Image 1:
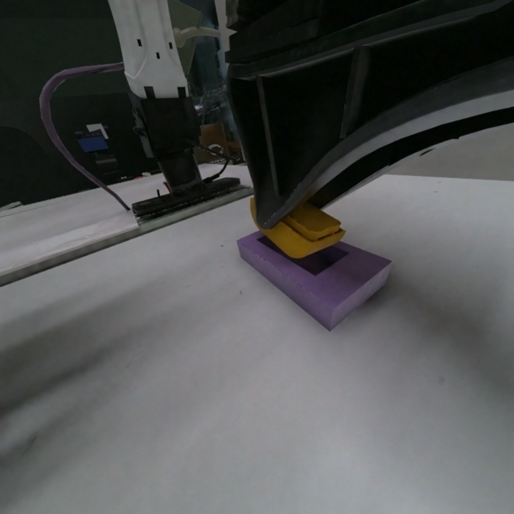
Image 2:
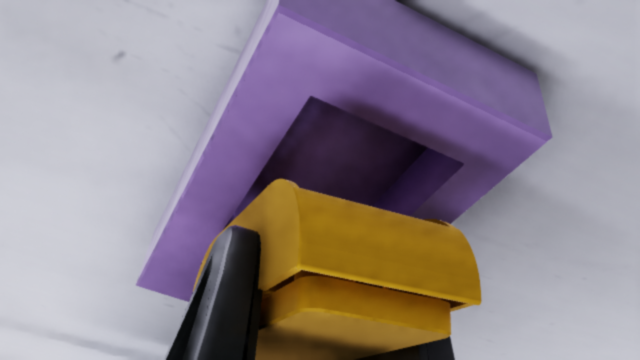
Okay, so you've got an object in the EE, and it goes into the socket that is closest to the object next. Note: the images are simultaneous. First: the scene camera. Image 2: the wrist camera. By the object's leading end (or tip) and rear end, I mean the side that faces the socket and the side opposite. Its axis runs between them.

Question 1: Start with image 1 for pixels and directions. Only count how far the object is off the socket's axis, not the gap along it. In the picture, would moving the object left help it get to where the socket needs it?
No
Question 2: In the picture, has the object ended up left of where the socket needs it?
Yes
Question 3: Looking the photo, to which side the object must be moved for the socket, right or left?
Right
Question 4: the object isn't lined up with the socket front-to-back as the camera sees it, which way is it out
back, away from the camera
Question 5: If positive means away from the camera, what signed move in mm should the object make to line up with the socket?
-3.0 mm
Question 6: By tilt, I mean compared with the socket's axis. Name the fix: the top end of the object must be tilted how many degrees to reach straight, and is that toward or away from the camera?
5 degrees away from the camera
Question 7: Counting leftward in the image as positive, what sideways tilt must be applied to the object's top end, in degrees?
15°
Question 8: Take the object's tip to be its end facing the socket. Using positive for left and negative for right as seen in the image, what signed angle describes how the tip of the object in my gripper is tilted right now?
15°
